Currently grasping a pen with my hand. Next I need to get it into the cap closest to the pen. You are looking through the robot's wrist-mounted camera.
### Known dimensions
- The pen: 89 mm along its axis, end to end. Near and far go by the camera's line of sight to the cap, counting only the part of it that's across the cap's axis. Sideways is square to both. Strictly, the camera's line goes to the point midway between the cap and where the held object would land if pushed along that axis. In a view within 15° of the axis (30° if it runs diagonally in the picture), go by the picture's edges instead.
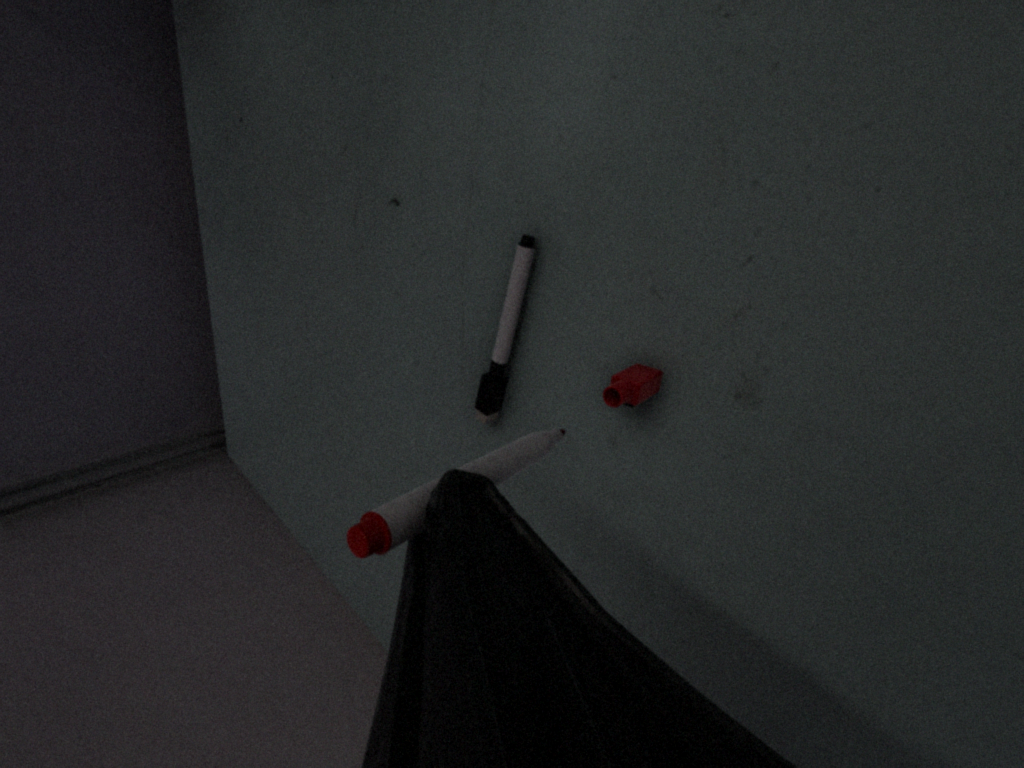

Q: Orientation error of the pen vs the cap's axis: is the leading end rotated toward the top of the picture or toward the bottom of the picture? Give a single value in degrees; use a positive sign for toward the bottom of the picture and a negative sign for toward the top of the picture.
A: 1
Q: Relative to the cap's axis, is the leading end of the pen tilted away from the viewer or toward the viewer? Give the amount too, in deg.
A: Away, 9 degrees
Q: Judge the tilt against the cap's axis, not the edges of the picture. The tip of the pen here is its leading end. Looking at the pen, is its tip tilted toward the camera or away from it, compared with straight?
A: away
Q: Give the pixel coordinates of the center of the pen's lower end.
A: (563, 431)
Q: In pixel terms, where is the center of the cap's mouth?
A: (612, 397)
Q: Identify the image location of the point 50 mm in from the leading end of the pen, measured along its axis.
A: (477, 478)
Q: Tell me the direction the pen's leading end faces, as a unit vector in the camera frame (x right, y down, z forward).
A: [0.55, -0.17, 0.82]
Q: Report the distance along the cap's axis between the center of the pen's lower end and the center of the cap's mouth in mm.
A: 37 mm
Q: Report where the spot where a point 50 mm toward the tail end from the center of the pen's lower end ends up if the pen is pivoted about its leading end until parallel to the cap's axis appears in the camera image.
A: (461, 490)
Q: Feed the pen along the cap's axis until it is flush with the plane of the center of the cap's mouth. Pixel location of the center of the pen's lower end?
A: (614, 402)
